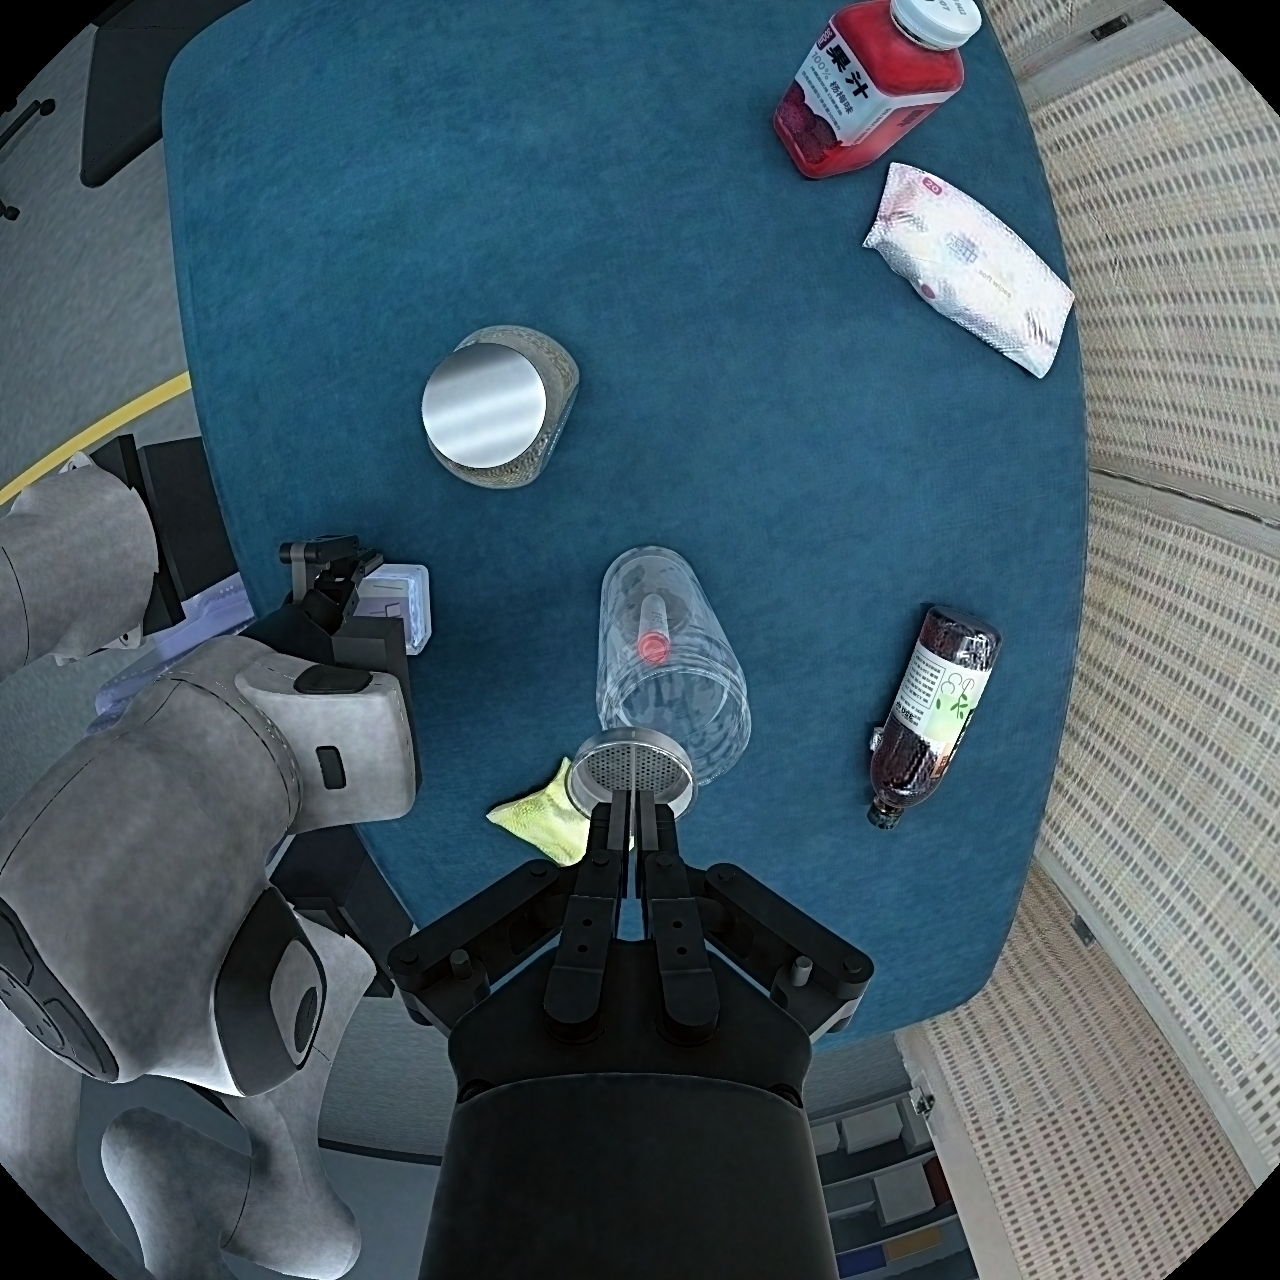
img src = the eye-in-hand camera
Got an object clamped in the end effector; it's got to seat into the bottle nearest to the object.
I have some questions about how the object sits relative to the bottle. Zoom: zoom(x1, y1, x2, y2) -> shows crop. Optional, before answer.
zoom(500, 600, 920, 1020)
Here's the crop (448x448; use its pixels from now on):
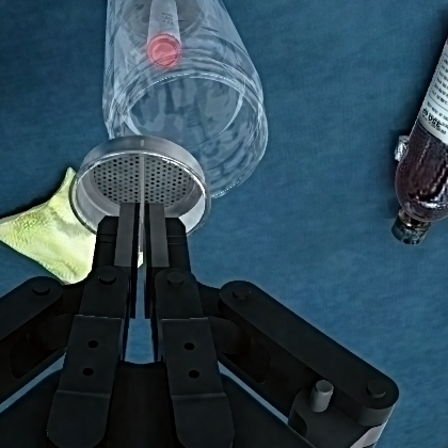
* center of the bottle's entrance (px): [190, 142]
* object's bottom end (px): [142, 177]
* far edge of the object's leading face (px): [149, 216]
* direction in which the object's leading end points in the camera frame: [0.06, -0.53, 0.85]
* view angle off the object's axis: 45 deg
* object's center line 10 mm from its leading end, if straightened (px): [143, 193]
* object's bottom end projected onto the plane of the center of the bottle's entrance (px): [141, 168]

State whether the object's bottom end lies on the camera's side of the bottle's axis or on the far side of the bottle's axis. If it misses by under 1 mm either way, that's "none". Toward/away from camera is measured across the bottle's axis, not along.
far side

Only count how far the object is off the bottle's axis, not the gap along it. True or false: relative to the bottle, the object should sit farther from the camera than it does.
False

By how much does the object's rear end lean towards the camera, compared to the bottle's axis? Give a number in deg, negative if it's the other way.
-9

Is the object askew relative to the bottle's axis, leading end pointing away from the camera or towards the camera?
towards

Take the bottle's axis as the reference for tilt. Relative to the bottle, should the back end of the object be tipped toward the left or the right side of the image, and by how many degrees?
Toward the right side, 7 degrees

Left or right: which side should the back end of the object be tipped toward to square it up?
Right
